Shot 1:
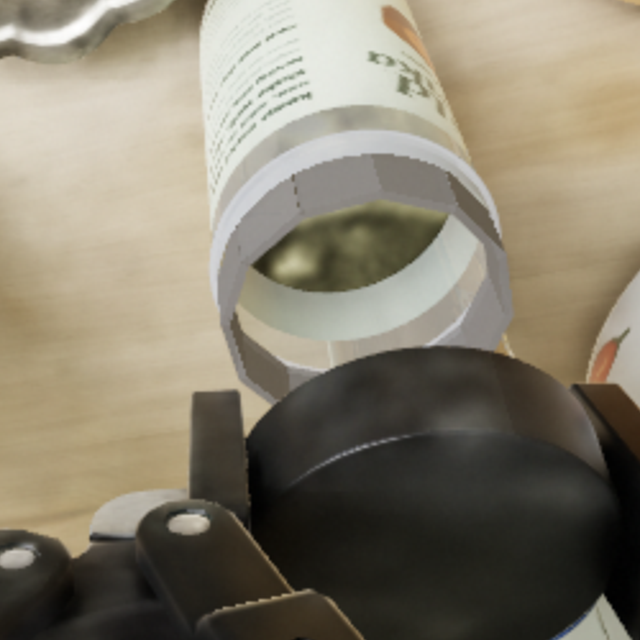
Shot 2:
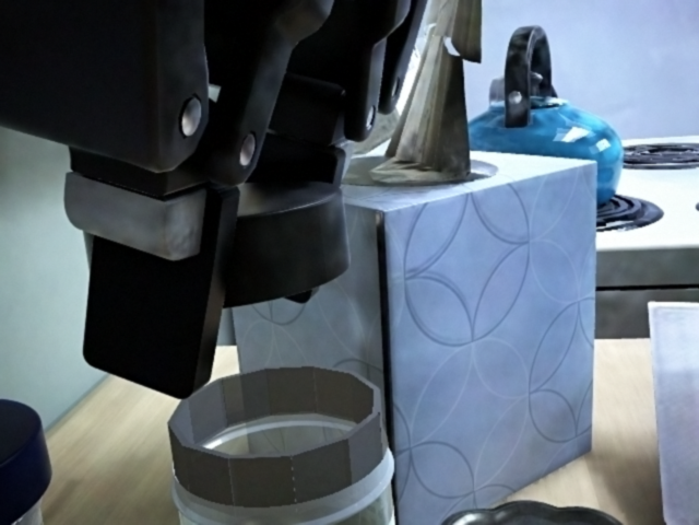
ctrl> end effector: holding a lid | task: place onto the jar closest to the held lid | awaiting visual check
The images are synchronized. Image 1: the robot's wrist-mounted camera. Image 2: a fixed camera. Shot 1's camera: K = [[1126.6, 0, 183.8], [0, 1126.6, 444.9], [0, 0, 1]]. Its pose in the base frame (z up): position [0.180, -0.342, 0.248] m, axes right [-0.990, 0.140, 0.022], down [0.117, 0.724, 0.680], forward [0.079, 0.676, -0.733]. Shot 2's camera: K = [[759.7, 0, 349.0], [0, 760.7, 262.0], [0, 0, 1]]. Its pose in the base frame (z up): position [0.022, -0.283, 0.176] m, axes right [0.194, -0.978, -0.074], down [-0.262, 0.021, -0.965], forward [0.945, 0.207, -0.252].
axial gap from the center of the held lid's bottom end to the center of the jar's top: 29.4 mm
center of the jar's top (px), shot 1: x=367, y=320
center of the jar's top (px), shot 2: x=276, y=405

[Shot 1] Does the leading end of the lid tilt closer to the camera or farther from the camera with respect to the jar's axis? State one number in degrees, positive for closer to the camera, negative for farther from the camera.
1

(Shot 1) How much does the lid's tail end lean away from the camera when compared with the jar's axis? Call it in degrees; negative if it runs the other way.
1
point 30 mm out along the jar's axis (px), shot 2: x=262, y=269
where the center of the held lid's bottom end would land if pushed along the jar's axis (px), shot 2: x=240, y=408

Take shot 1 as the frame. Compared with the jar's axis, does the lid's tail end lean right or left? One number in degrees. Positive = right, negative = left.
-1

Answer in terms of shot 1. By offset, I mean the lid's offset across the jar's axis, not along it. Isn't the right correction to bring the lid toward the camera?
Yes

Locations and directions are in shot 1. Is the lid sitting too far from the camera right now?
Yes
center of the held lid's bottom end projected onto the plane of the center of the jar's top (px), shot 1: x=378, y=356
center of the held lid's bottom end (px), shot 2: x=224, y=275
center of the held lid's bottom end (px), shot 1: x=409, y=486
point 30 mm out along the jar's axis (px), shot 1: x=398, y=452
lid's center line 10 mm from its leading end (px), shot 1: x=421, y=540
